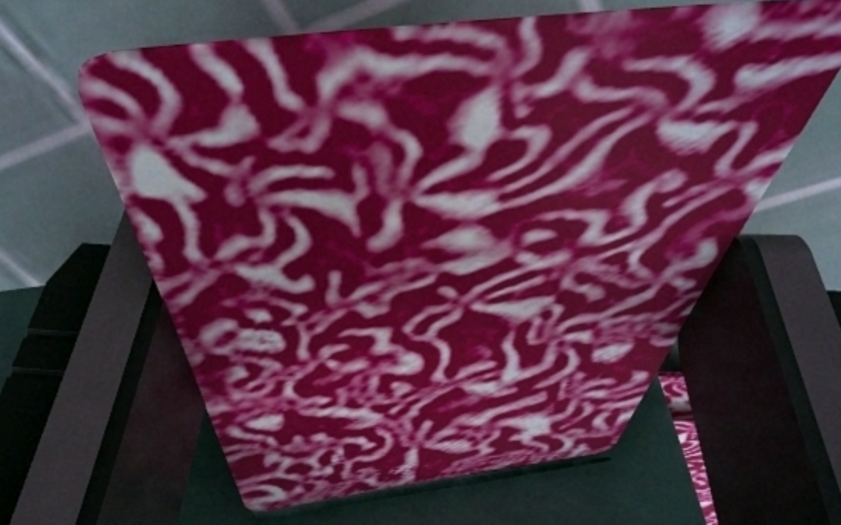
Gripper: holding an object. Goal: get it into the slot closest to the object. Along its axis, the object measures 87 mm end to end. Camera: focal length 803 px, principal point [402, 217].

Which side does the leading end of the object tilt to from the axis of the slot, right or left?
right
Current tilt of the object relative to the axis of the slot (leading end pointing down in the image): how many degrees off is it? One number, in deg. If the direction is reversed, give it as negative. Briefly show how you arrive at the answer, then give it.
Leading end at [434, 480]
50 mm back along its center line: [456, 306]
If it were straight, that would be at [480, 388]
The difference has a component of 83.4 px up in the image
At about 9.54 px/mm, that's 83.4 / 9.54 = 8.7 mm
Its back end leans asin(8.7 / 50) = 10° that way, so its leading end points down in the image
Answer: 10
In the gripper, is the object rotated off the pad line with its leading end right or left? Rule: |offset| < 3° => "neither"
neither
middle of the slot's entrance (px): [435, 483]
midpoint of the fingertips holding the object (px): [458, 276]
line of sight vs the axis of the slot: 11°
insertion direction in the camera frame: [-0.05, 0.47, 0.88]
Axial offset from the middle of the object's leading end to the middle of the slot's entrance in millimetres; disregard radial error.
Hard to tell when looking along the axis: probably 0 to 12 mm. A look from the side would settle it.
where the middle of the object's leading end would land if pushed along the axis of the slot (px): [432, 484]
